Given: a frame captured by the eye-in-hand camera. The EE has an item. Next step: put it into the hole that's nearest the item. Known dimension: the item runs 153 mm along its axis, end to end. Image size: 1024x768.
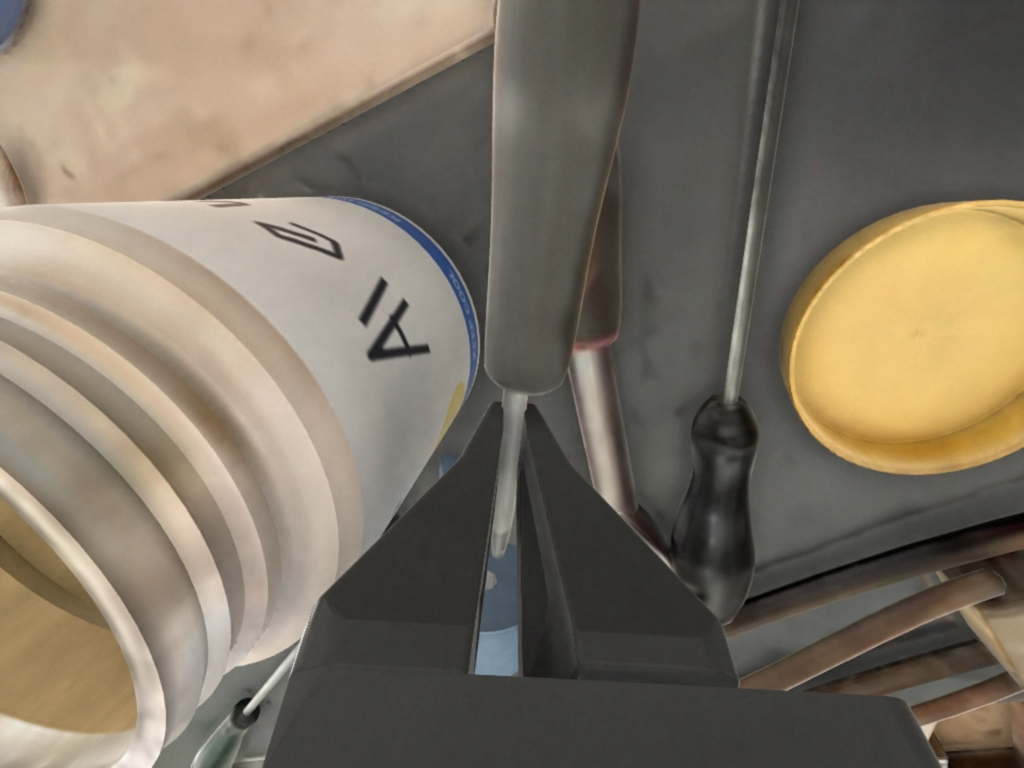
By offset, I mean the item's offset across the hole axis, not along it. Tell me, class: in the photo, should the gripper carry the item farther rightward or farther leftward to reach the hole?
It should carry it farther leftward.
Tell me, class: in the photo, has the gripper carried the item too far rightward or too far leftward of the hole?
It has carried it too far rightward.
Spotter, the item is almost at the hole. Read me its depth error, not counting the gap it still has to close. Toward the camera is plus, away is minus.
-1.8 mm
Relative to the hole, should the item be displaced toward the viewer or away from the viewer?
Toward the viewer
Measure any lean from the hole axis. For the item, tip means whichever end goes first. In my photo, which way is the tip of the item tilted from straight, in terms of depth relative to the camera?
Away from the camera
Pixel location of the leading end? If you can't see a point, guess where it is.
(497, 554)
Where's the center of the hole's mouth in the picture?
(483, 579)
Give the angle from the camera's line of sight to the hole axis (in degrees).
44°
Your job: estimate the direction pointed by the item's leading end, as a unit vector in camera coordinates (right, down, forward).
[-0.09, 0.86, 0.50]
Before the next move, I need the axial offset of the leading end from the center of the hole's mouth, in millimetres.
9.1 mm
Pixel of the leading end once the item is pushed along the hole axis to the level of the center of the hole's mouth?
(495, 576)
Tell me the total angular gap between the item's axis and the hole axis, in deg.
7°
